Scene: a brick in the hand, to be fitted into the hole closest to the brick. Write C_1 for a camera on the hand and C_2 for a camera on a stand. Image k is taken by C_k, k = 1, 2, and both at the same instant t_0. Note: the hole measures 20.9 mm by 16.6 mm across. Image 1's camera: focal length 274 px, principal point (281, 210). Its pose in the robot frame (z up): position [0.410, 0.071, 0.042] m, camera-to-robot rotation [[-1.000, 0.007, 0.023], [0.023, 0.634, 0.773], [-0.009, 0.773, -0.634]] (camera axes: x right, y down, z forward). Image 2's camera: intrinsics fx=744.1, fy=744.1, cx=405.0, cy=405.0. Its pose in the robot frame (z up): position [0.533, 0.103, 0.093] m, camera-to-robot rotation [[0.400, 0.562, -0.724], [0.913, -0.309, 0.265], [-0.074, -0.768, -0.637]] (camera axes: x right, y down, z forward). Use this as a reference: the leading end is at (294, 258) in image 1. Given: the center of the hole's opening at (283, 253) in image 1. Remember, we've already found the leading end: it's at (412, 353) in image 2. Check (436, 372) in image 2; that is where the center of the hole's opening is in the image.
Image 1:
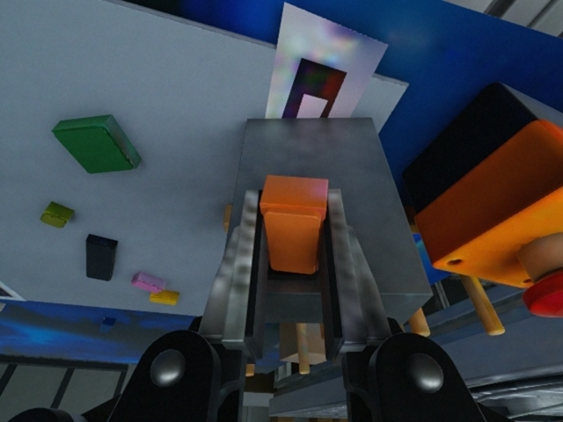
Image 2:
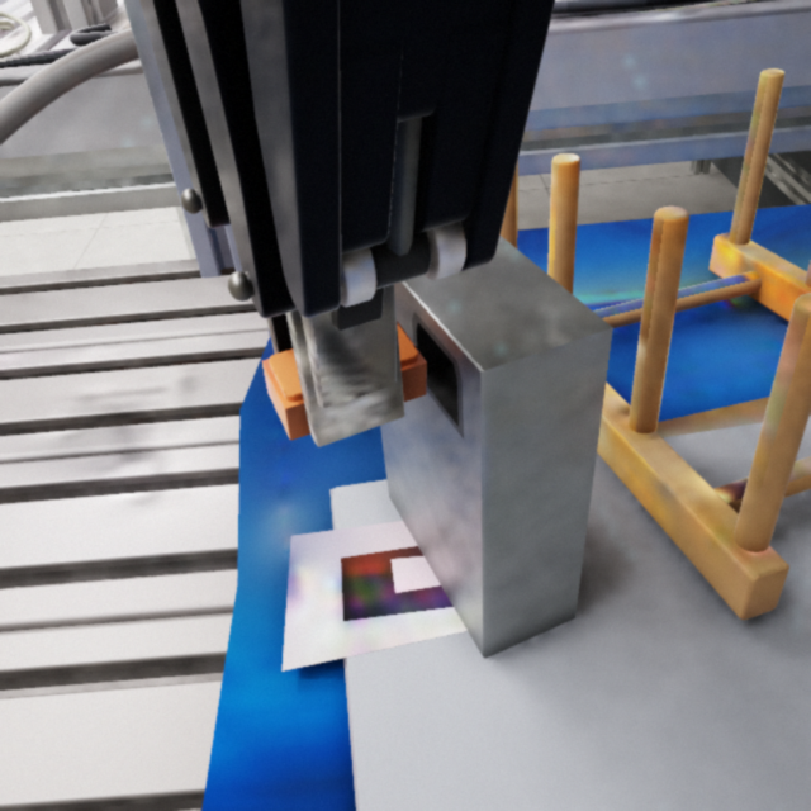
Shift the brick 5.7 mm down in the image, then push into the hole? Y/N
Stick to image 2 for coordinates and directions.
No. Twist the brick 7.3 deg counterclockwise, as seen from its rear end. Then make that move, and guide it straight in.

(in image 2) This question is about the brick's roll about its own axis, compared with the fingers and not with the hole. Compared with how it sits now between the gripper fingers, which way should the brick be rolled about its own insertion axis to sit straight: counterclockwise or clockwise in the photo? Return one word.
counterclockwise

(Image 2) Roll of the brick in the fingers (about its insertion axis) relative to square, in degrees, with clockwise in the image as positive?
7.0°
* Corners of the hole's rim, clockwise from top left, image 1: (255, 234), (311, 234), (314, 275), (252, 274)
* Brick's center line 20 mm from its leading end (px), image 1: (294, 222)
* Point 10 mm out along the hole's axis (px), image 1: (283, 237)
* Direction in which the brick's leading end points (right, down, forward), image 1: [0.04, 0.63, 0.78]
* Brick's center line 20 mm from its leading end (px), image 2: (327, 380)
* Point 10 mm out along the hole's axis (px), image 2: (395, 385)
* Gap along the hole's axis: 4.1 mm
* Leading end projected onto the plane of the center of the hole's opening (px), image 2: (428, 348)
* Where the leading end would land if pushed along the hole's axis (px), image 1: (294, 264)
